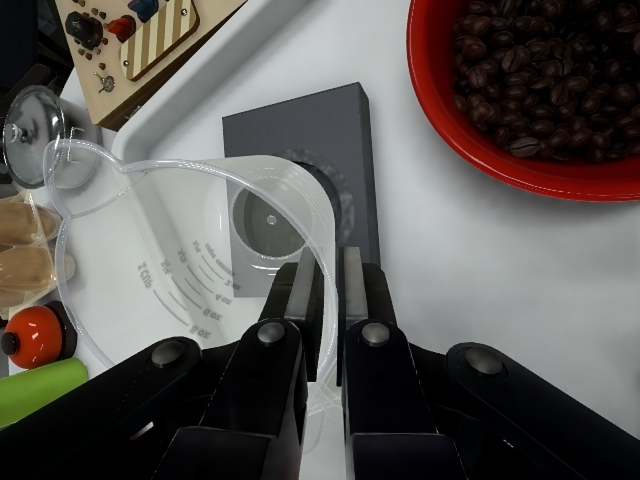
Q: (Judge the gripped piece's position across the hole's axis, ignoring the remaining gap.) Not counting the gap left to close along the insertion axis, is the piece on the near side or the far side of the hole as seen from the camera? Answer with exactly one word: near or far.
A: near
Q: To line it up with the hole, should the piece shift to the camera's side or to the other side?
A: the other side
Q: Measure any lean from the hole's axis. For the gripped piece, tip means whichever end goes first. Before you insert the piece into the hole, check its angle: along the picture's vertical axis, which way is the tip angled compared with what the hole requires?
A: Up
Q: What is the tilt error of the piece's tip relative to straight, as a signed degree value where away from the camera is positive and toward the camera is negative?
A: +16°
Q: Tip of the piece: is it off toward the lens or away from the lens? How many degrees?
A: Away from the lens, 16°
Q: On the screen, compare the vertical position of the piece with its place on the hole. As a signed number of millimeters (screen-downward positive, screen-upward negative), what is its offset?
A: +3 mm
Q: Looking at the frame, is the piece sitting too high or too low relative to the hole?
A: Too low
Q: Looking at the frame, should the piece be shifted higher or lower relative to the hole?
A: Higher
